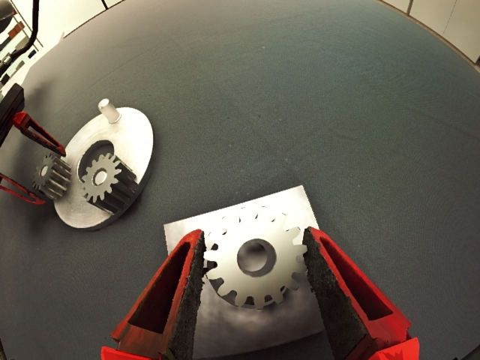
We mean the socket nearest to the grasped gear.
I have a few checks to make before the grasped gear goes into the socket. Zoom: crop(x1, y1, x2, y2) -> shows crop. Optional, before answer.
crop(130, 140, 330, 340)
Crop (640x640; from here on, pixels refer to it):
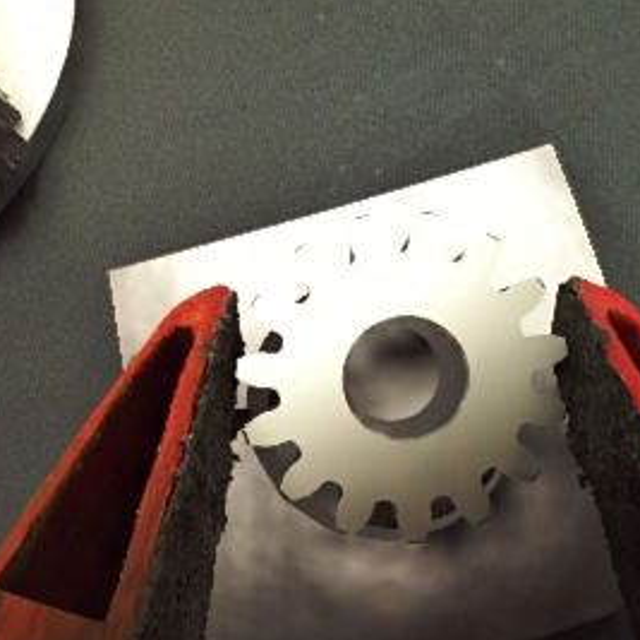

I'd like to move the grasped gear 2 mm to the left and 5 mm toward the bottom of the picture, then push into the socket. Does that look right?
No. Swing the grasped gear's tail end 8 deg to the left and 7 deg toward the top of the picture, pivoting on its leading end. Then make that move, and slide it straight in.
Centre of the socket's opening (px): (382,403)
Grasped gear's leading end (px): (391,373)
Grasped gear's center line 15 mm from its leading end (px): (399,375)
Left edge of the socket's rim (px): (246,402)
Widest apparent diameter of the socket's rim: 276 px
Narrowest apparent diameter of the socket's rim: 268 px
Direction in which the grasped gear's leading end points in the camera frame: [-0.02, 0.31, 0.95]

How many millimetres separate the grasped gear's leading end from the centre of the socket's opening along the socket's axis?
Hard to tell when looking along the axis: probably 0 to 8 mm. A look from the side would help.
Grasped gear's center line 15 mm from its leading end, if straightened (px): (383,363)
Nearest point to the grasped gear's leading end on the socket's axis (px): (379,401)
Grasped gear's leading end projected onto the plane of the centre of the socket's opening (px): (394,376)
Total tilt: 11 deg
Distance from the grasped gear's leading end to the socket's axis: 5 mm
